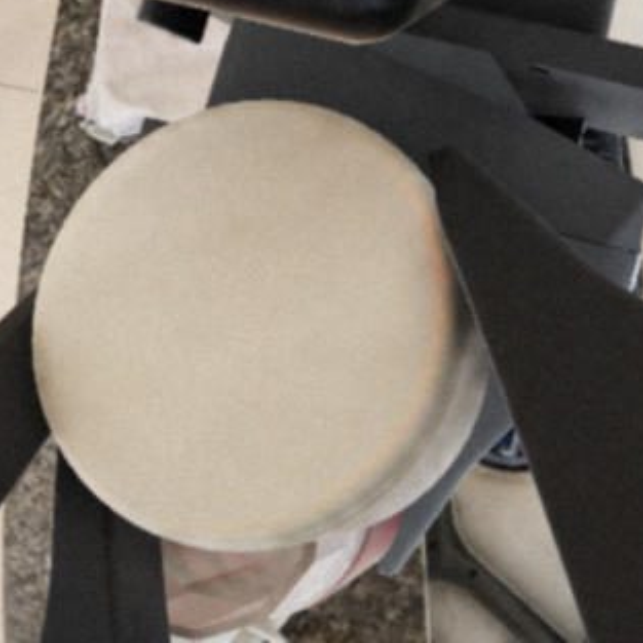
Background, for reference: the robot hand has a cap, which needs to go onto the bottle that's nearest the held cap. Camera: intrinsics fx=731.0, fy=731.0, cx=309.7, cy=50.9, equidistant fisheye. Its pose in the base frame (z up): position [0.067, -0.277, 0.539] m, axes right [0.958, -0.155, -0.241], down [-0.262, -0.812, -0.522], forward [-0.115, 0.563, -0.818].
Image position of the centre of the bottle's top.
(176, 500)
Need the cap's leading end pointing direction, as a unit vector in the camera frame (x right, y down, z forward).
[0.31, 0.53, 0.79]
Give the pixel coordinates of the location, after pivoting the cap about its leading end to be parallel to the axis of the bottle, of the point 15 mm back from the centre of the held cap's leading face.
(261, 330)
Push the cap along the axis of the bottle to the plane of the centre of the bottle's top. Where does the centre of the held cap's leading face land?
(313, 360)
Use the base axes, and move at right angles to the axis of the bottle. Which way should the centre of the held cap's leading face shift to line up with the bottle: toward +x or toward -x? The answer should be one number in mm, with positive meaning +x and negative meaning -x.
-18.5
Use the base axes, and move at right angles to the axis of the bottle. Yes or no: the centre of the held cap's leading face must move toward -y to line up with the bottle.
yes
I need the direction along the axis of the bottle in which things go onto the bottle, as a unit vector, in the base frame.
[0.00, 0.00, -1.00]
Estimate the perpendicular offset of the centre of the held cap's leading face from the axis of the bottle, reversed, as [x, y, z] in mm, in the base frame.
[-18.5, -14.0, 0.0]
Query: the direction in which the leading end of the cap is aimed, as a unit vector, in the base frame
[0.06, -0.03, -1.00]
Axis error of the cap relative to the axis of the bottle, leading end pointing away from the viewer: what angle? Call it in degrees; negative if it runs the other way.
-4
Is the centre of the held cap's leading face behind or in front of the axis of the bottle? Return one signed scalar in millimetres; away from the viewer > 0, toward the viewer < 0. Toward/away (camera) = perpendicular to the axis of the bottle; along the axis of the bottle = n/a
-13.6
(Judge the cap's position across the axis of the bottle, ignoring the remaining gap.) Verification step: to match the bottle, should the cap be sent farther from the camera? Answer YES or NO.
YES
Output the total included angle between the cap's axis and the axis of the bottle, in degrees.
4
